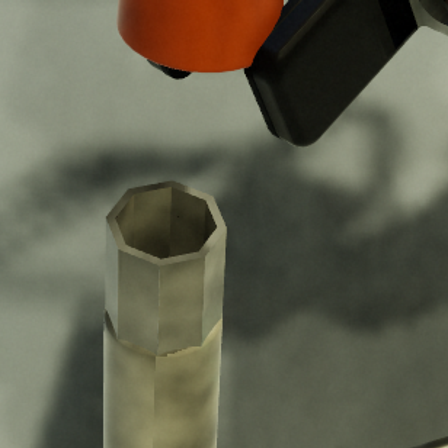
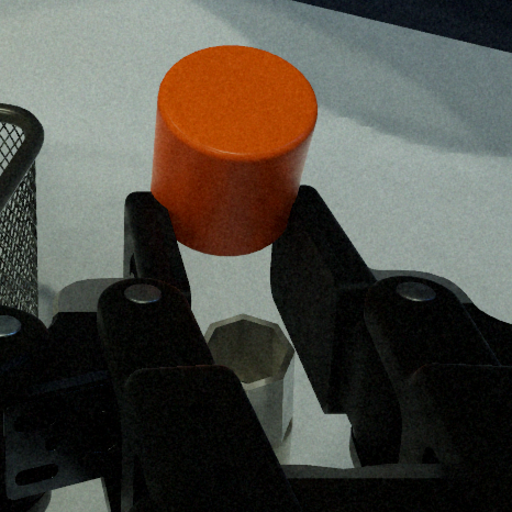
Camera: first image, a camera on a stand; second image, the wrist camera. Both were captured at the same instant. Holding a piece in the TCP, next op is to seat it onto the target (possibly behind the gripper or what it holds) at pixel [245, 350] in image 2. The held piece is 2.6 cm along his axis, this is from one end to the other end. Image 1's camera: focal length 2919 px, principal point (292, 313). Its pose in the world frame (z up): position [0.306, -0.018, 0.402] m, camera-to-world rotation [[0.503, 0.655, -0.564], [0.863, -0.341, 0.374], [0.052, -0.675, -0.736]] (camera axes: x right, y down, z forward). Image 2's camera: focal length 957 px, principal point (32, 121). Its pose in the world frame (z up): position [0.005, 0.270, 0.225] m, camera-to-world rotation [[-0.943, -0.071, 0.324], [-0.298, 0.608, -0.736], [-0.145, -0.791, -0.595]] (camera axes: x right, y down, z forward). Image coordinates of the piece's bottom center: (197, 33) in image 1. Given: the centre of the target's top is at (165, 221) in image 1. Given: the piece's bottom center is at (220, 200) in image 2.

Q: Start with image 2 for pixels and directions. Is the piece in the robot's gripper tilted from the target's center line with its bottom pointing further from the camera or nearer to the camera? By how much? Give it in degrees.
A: 10.2 degrees further
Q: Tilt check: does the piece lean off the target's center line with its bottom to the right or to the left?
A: left
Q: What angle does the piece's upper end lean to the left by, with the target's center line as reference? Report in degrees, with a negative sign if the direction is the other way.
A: -7.1
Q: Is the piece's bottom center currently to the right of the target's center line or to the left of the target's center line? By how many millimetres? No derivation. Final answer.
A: 3.9 mm left
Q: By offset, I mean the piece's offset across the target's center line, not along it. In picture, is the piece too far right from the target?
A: No
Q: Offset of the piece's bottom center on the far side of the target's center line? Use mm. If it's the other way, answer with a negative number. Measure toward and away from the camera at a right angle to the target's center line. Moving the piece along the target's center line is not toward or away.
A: -1.9
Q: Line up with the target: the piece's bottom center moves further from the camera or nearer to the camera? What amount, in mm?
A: 1.9 mm further
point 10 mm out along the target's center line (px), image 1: (167, 177)
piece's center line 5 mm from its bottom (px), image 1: (200, 4)
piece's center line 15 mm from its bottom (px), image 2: (229, 145)
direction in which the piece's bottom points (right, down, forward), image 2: [0.05, 0.67, 0.74]
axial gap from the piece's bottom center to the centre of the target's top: 42.3 mm
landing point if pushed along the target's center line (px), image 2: (226, 357)
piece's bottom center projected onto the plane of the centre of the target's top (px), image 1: (189, 230)
